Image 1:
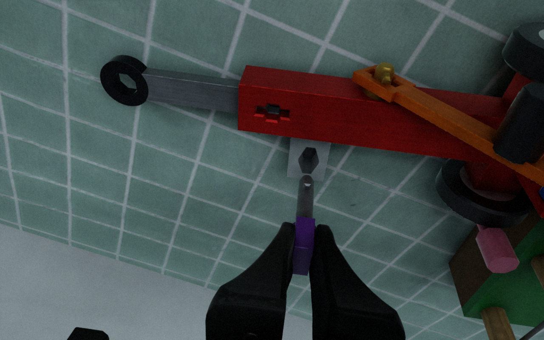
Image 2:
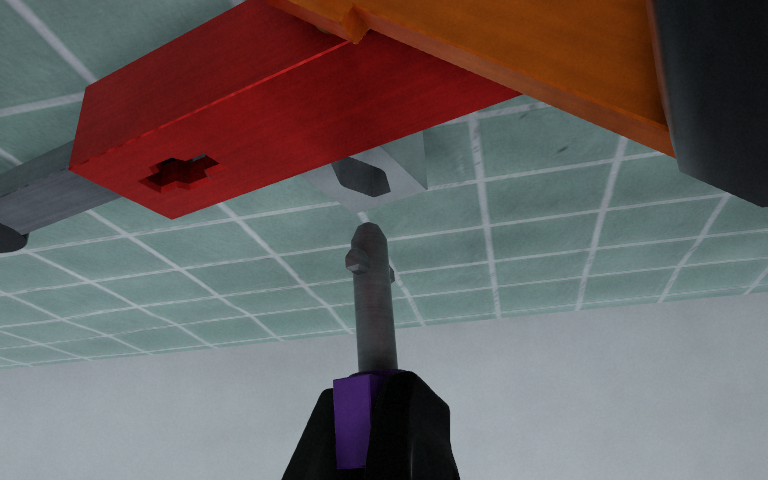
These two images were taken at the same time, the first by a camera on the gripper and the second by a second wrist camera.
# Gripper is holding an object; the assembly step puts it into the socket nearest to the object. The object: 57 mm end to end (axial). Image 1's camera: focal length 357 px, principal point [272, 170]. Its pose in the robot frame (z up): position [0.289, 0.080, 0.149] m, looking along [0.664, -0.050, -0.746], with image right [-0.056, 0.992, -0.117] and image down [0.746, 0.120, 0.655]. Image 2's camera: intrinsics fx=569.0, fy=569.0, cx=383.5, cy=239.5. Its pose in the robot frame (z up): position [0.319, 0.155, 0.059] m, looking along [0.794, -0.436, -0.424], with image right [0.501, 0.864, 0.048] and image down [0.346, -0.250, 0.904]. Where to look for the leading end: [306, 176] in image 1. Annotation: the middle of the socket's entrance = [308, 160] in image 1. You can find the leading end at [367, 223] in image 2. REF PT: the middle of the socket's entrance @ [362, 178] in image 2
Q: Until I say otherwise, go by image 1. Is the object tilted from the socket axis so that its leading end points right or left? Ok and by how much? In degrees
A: Right, 0.2 degrees
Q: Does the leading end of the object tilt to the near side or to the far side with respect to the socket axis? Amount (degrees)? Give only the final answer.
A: Near side, 3.2 degrees
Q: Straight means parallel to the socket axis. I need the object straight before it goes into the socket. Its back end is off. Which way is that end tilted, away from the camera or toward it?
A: Away from the camera.
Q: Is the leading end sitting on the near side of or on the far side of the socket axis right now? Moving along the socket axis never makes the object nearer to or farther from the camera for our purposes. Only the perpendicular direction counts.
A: Far side
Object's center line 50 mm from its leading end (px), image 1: [301, 250]
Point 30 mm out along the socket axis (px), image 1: [306, 196]
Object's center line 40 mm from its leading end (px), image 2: [379, 386]
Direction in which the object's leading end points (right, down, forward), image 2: [-0.08, -0.92, 0.38]
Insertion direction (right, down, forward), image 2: [-0.05, -0.90, 0.42]
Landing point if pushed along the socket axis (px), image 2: [366, 182]
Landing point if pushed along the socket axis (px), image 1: [307, 163]
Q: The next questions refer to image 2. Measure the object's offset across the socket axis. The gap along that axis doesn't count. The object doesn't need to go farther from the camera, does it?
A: No, it doesn't.
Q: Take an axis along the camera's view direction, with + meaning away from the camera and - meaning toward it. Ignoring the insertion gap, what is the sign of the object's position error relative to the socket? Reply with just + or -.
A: +
